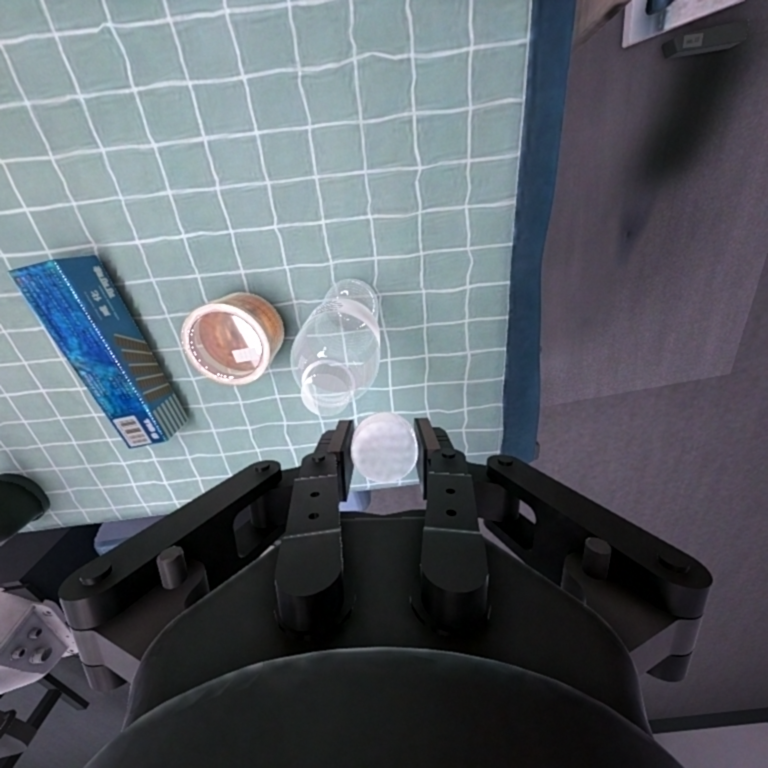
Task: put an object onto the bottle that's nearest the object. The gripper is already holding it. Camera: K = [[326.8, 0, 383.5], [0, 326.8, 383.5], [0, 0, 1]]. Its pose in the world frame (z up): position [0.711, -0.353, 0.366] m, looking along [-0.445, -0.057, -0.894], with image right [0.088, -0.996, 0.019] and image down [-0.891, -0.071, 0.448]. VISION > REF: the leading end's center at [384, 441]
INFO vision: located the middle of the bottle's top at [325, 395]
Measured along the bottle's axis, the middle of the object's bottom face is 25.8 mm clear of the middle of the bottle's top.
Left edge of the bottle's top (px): [300, 392]
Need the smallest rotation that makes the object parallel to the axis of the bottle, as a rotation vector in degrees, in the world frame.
[2, -13, 0]
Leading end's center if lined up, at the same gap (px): [317, 422]
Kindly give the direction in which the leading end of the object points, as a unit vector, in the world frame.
[-0.22, -0.03, -0.97]
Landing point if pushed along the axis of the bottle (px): [383, 413]
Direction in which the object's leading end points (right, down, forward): [-0.01, -0.23, 0.97]
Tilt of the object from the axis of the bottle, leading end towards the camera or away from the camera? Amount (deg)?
Away, 13°
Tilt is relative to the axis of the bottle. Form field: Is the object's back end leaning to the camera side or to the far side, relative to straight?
The back end leans 13° to the camera side.
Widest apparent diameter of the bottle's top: 49 px
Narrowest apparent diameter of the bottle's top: 42 px
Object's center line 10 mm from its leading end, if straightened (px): [384, 454]
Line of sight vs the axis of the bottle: 30°
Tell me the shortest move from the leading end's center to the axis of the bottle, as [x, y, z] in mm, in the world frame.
[8.5, 32.1, 0.0]
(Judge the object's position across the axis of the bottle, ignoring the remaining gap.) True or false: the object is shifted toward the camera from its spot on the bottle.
False
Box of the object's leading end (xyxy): [352, 411, 415, 469]
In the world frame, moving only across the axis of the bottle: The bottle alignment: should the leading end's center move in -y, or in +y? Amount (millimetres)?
+y, 32.1 mm
